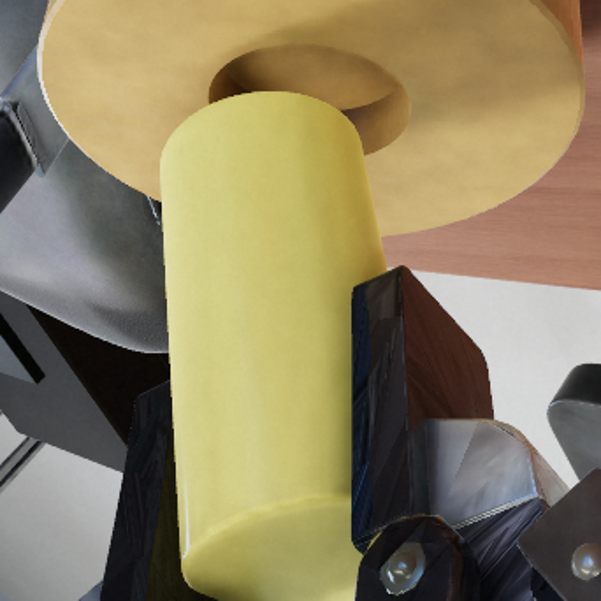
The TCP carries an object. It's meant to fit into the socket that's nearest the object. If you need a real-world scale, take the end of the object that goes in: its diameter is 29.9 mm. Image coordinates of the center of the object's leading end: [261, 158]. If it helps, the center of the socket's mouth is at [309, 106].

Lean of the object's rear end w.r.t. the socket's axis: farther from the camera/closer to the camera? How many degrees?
9 degrees closer

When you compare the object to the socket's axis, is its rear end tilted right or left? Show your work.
Leading end at [261, 158]
50 mm back along its center line: [303, 476]
If it were straight, that would be at [221, 500]
The difference has a component of 78.4 px right
At about 8.25 px/mm, that's 78.4 / 8.25 = 9.5 mm
Its rear end leans asin(9.5 / 50) = 11° that way, so its leading end points left
Answer: Right
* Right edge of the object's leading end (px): [360, 154]
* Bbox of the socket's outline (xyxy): [208, 44, 410, 162]
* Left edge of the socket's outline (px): [207, 96]
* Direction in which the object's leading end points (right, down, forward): [-0.14, -0.70, 0.70]
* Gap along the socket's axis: 10.1 mm
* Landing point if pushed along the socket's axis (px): [268, 103]
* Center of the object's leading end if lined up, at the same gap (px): [304, 162]
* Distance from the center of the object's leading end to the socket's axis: 6.3 mm
